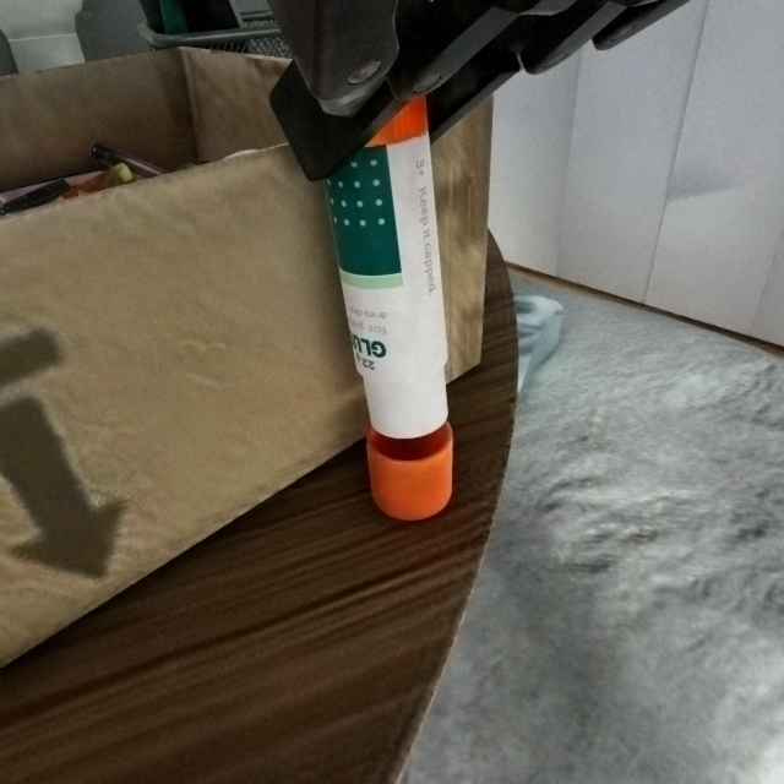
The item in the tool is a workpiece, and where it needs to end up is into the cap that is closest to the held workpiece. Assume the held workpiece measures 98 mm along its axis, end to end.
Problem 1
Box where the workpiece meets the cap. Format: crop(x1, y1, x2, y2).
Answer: crop(190, 190, 630, 630)
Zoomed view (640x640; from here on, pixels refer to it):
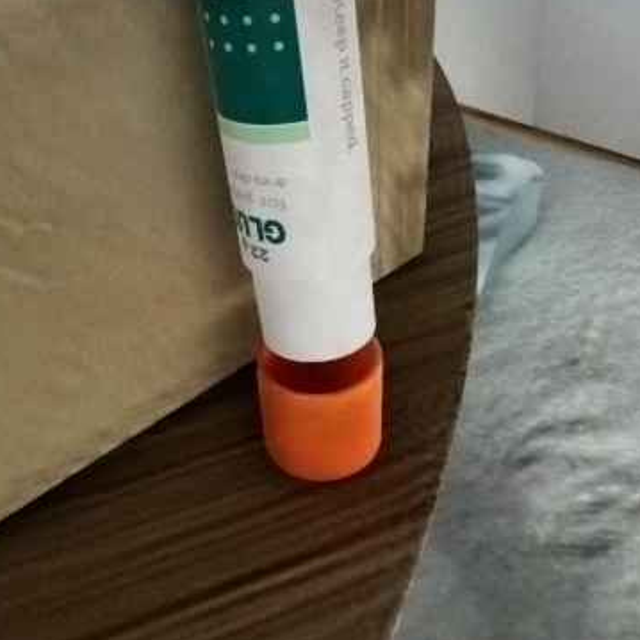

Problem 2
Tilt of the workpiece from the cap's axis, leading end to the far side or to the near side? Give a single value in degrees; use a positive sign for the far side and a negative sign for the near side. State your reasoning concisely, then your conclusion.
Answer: Leading end at (319,328)
50 mm back along its center line: (288,98)
If it were straight, that would be at (308,105)
The difference has a component of 9.8 px to the far side
At about 2.38 px/mm, that's 9.8 / 2.38 = 4.1 mm
Its back end leans asin(4.1 / 50) = 5° that way, so its leading end points to the near side
So: -5

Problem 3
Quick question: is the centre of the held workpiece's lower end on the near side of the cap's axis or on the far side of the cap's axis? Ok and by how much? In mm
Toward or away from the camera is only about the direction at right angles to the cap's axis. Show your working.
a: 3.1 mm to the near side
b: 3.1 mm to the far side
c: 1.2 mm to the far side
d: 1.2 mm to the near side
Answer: Leading end at (319,328), cap at (318,354)
Gap along the axis ≈ 4.5 mm
Pushed straight in, it lands at (320,345)
Its miss has a component of 9.6 px to the far side
Scale that way ≈ 3.07 px/mm
Offset = 9.6 / 3.07 = 3.1 mm
So: b

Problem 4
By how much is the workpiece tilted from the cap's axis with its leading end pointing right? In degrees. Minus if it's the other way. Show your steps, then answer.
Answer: Leading end at (319,328)
50 mm back along its center line: (288,98)
If it were straight, that would be at (308,105)
The difference has a component of 19.3 px left
At about 5.64 px/mm, that's 19.3 / 5.64 = 3.4 mm
Its back end leans asin(3.4 / 50) = 4° that way, so its leading end points right
So: 4
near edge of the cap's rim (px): (320,394)
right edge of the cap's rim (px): (376,352)
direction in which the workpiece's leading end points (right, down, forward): [0.12, 0.84, 0.52]
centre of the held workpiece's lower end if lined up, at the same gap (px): (317,337)
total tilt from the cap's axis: 6°
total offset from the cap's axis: 3.2 mm
